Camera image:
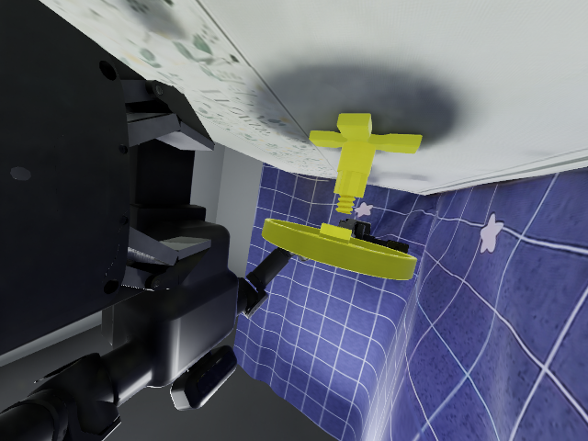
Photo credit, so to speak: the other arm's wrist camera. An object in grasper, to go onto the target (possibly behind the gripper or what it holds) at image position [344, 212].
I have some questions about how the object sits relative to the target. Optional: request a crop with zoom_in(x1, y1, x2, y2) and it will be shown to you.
zoom_in(280, 180, 380, 280)
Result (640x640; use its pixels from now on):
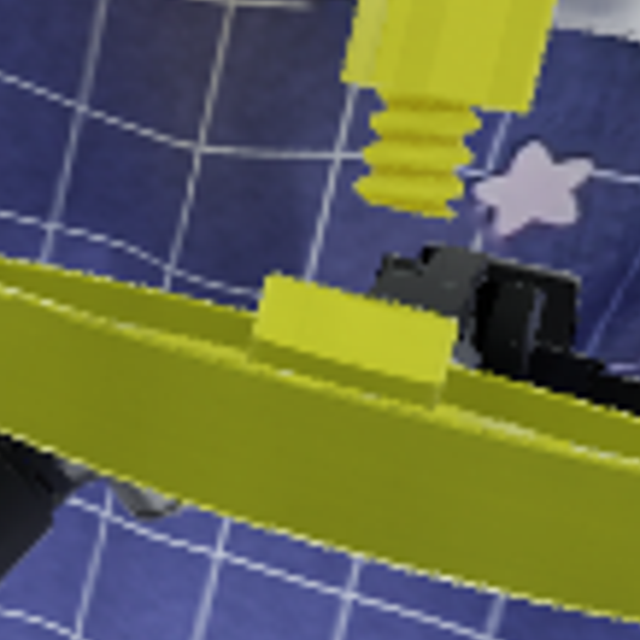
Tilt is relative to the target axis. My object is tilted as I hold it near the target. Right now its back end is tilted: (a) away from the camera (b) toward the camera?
b
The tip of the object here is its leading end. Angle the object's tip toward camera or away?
toward
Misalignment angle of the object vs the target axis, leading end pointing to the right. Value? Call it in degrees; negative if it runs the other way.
1
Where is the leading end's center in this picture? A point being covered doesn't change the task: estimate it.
(362, 296)
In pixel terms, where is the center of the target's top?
(408, 208)
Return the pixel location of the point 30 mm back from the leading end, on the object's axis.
(327, 431)
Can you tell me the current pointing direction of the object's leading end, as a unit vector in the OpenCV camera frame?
[0.24, -0.97, -0.03]
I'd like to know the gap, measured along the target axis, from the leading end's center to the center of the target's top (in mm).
20.3 mm
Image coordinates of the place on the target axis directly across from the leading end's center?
(386, 300)
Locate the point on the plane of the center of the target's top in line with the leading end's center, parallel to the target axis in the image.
(383, 203)
